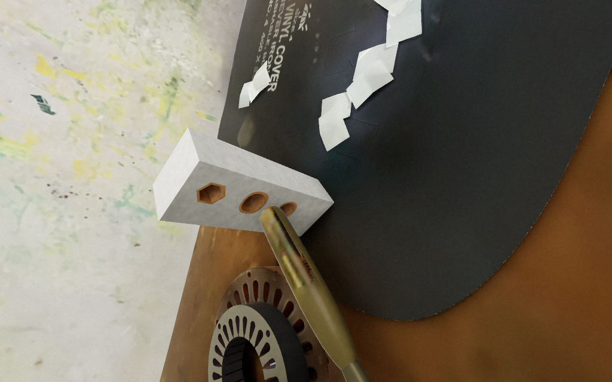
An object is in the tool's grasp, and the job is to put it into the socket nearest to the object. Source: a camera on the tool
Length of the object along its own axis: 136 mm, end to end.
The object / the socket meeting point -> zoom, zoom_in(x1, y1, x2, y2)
zoom_in(180, 150, 320, 290)
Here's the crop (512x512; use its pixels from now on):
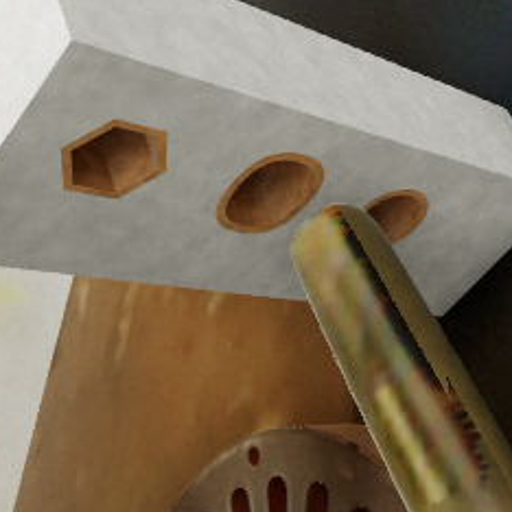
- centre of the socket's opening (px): (270, 194)
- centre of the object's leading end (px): (325, 224)
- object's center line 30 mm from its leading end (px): (421, 407)
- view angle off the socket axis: 52.1 deg
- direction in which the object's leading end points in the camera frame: [-0.46, -0.69, 0.56]
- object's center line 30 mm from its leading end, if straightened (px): (416, 409)
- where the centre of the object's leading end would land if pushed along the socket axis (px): (296, 167)

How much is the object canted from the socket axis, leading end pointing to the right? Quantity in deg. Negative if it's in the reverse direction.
-1.0

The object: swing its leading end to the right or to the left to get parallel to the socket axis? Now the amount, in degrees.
right, 1.0 deg

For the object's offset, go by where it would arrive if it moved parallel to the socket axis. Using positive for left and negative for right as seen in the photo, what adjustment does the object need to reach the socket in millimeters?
+5.0 mm

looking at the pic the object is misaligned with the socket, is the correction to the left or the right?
to the left

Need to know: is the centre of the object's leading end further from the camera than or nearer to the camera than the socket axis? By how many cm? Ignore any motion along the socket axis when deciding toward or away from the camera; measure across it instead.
nearer, 0.32 cm

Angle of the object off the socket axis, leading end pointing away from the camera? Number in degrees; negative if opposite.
-0.5
